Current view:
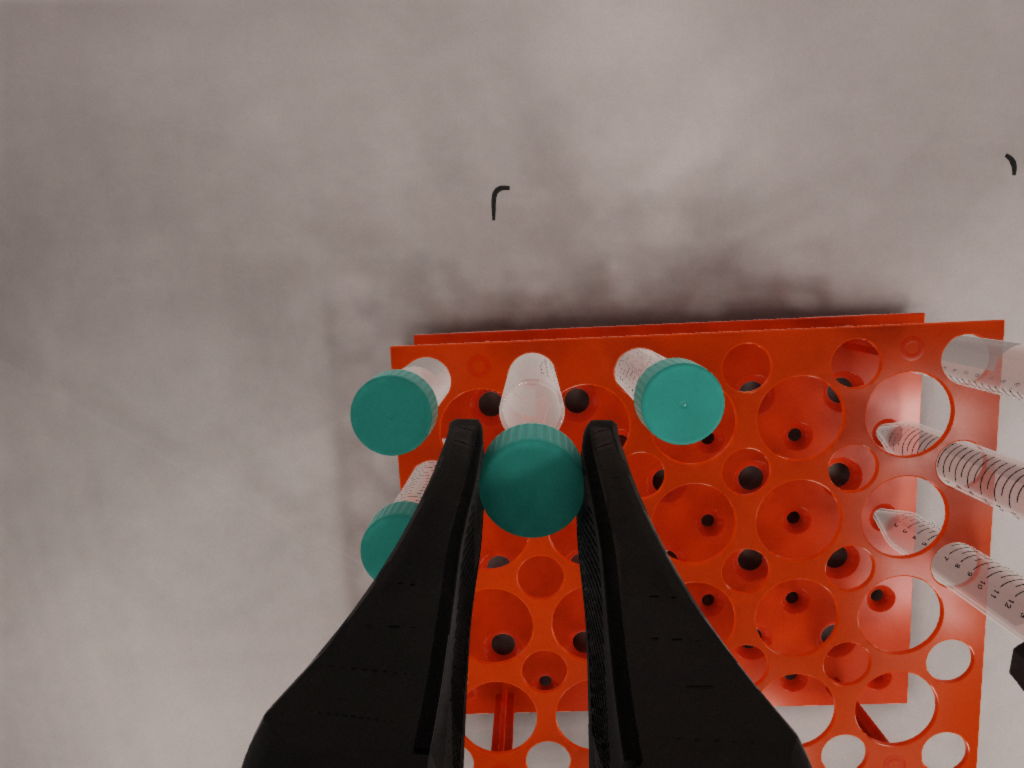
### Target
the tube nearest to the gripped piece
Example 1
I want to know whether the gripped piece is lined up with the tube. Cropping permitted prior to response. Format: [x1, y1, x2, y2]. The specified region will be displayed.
[470, 330, 700, 560]
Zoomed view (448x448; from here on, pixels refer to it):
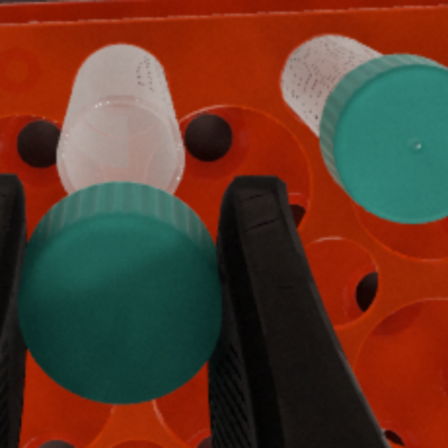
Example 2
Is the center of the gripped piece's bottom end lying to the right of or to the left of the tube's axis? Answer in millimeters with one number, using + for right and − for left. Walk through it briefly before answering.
Leading end at (121, 274), tube at (120, 158)
Gap along the axis ≈ 29.2 mm
Pushed straight on, it lands at (120, 212)
Its miss has a component of 0.4 px right
Scale that way ≈ 7.67 px/mm
Offset = 0.4 / 7.67 = 0.1 mm
=> 0.1
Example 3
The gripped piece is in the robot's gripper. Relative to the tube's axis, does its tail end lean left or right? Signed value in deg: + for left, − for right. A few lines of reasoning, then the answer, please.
Leading end at (121, 274)
10 mm back along its center line: (120, 310)
If it were straight, that would be at (121, 302)
The difference has a component of 0.8 px left
At about 9.89 px/mm, that's 0.8 / 9.89 = 0.1 mm
Its tail end leans asin(0.1 / 10) = 1° that way, so its leading end points right
=> 1
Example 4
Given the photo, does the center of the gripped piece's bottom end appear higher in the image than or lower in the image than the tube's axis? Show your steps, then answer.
Leading end at (121, 274), tube at (120, 158)
Gap along the axis ≈ 29.2 mm
Pushed straight on, it lands at (120, 212)
Its miss has a component of 53.9 px toward the bottom of the picture
Scale that way ≈ 7.51 px/mm
Offset = 53.9 / 7.51 = 7.2 mm
=> lower
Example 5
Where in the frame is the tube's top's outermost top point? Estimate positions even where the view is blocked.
(120, 94)
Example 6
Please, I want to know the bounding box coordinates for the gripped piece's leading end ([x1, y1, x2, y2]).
[22, 179, 220, 365]
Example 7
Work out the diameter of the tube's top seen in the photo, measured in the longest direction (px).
130 px
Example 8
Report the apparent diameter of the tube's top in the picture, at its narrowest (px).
125 px
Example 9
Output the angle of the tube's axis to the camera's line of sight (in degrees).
11°
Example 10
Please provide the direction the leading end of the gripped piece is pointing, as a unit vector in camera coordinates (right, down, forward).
[0.04, -0.24, 0.97]
